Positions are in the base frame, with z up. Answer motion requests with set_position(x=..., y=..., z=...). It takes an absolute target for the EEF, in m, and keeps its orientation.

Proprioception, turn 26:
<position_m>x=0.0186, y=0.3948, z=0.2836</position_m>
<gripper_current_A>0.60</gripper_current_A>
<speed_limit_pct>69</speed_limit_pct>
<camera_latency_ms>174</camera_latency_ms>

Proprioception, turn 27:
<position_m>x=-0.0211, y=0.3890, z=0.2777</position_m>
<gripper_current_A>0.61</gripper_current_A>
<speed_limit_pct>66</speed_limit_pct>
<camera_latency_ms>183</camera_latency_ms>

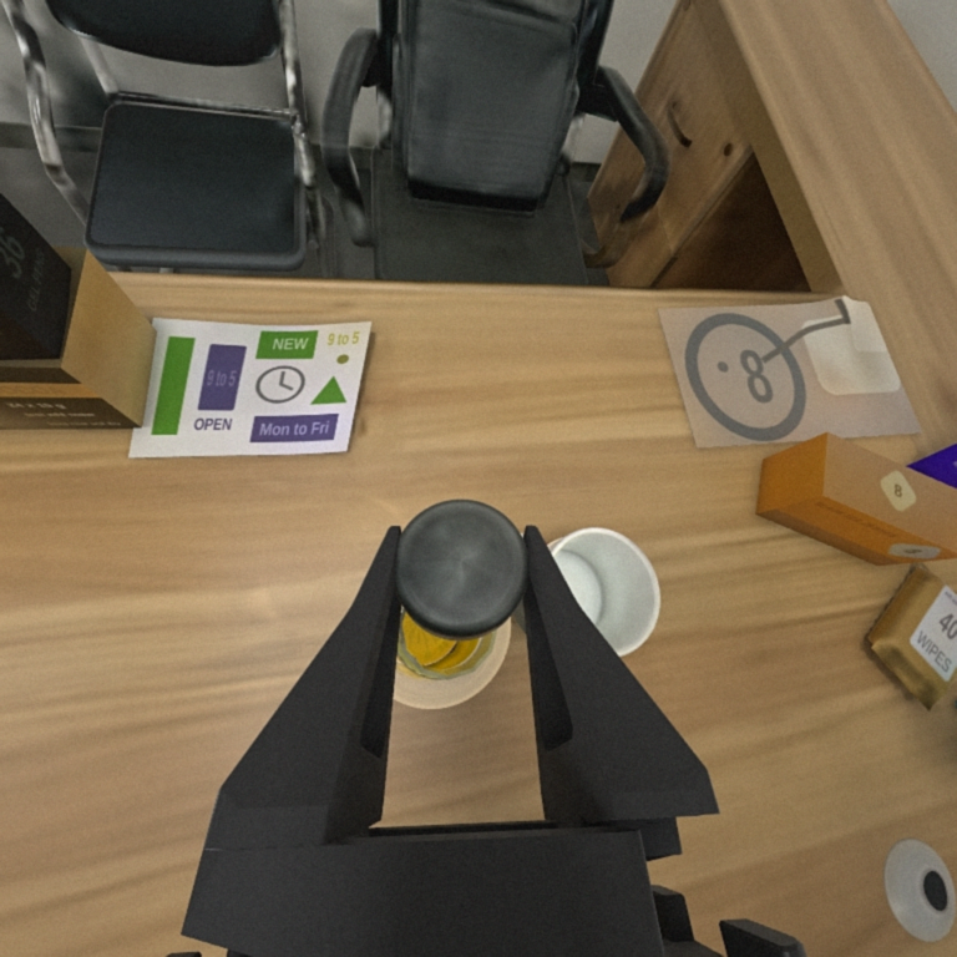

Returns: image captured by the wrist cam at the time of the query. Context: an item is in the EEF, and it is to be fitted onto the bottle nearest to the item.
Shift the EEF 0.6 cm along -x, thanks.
set_position(x=-0.0271, y=0.3890, z=0.2777)

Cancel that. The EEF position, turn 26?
x=0.0186, y=0.3948, z=0.2836
